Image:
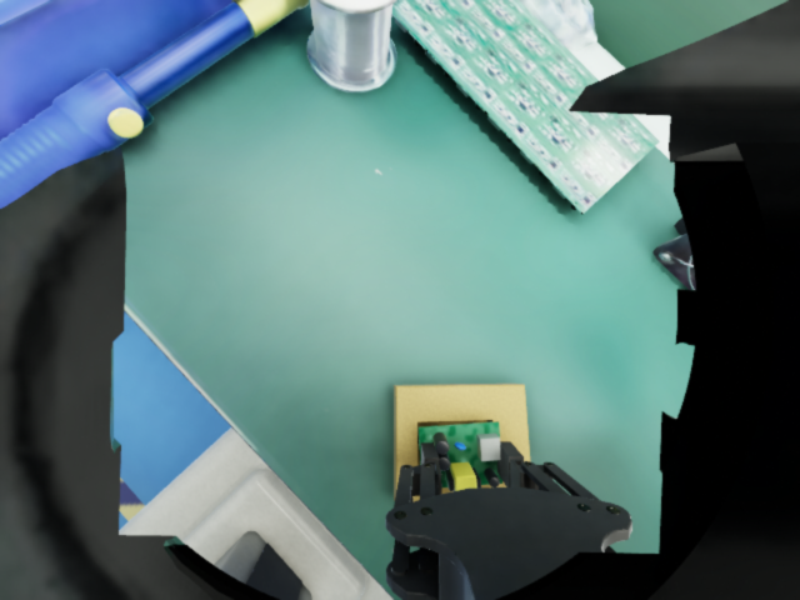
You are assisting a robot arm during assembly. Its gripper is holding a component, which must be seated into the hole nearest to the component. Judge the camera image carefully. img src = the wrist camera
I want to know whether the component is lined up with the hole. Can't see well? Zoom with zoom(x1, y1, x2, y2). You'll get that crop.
zoom(380, 370, 530, 520)
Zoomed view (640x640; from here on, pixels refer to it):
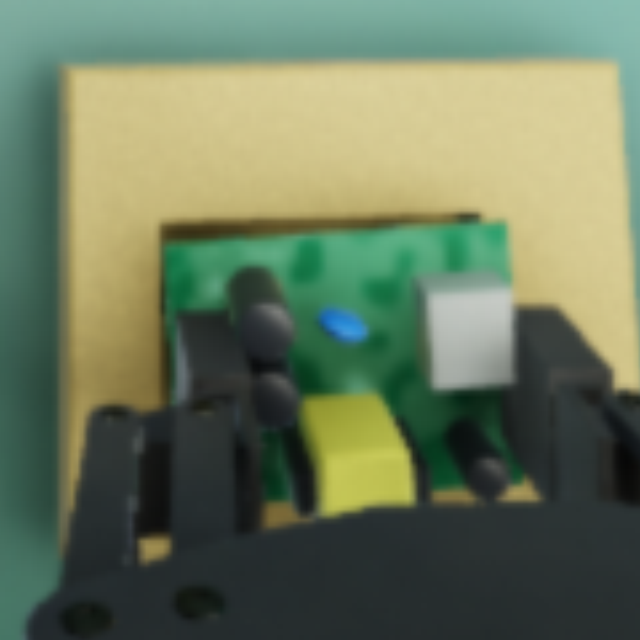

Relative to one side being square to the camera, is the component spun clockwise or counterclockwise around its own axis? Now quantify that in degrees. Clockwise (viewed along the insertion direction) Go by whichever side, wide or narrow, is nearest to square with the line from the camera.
clockwise, 21°

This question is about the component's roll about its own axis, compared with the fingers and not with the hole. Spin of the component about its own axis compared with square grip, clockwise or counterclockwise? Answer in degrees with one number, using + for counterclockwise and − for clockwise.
3

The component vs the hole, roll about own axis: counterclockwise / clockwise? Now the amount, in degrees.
counterclockwise, 4°

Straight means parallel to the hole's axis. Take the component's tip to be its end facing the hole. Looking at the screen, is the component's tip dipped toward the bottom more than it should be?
No

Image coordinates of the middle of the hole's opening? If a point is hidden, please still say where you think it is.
(327, 351)

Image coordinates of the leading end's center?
(342, 361)

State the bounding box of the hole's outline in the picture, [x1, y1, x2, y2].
[159, 212, 497, 498]

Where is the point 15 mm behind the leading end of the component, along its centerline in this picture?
(366, 413)

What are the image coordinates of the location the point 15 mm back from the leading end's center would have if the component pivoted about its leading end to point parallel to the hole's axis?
(377, 392)

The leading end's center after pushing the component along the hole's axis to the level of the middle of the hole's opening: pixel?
(326, 347)
